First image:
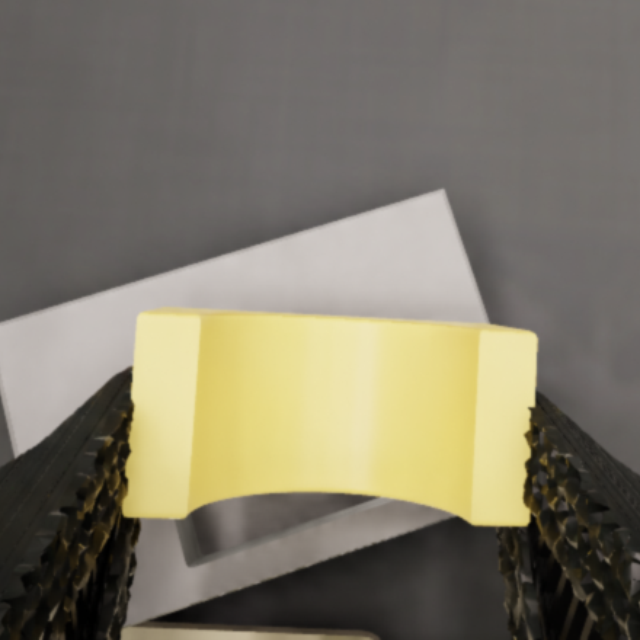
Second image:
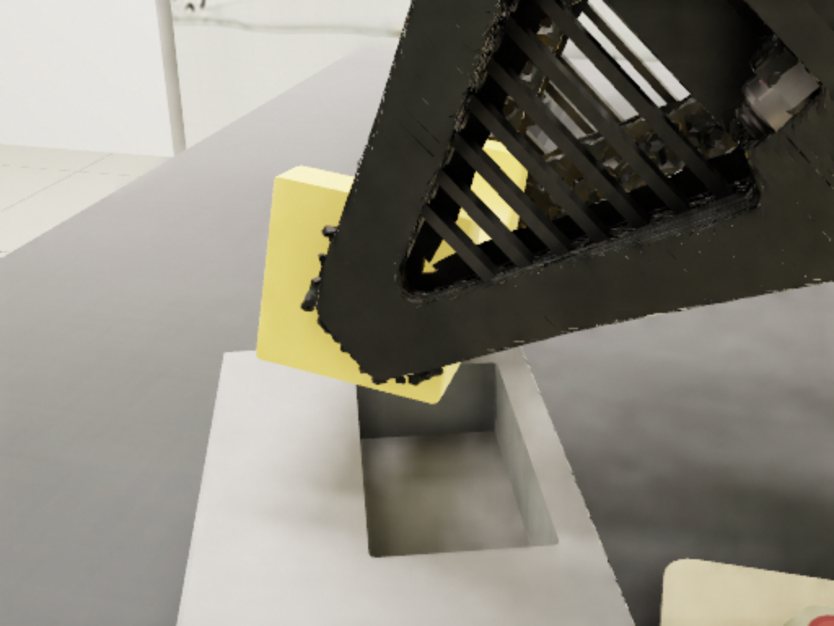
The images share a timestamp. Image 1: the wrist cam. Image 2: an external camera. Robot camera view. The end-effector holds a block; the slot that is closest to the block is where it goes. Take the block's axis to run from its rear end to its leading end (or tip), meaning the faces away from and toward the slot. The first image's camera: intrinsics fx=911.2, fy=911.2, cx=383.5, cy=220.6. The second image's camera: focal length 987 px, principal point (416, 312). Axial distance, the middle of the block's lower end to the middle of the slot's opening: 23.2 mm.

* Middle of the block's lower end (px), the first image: (323, 398)
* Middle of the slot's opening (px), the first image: (313, 445)
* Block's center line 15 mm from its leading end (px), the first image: (330, 409)
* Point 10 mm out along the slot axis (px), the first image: (310, 447)
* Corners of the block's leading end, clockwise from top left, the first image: (159, 306), (490, 323), (483, 486), (146, 477)
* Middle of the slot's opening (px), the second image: (442, 444)
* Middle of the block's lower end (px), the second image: (397, 317)
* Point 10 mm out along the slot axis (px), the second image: (442, 396)
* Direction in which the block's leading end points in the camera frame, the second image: [-0.15, 0.92, 0.36]
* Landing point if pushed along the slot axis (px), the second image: (399, 431)
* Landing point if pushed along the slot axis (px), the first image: (328, 401)
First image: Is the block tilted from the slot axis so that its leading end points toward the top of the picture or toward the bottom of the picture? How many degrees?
Up, 8.4°
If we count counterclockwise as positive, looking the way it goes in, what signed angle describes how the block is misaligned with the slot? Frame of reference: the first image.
-20.1°
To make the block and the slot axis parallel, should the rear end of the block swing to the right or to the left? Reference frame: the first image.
Left
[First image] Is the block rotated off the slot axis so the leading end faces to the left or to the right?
Left
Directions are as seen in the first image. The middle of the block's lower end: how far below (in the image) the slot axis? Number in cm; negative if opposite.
-0.9
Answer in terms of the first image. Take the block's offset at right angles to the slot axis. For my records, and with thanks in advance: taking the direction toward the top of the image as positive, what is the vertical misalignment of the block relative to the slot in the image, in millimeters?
+9 mm
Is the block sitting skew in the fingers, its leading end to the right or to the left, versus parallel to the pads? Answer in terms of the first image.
Left
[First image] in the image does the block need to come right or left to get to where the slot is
left
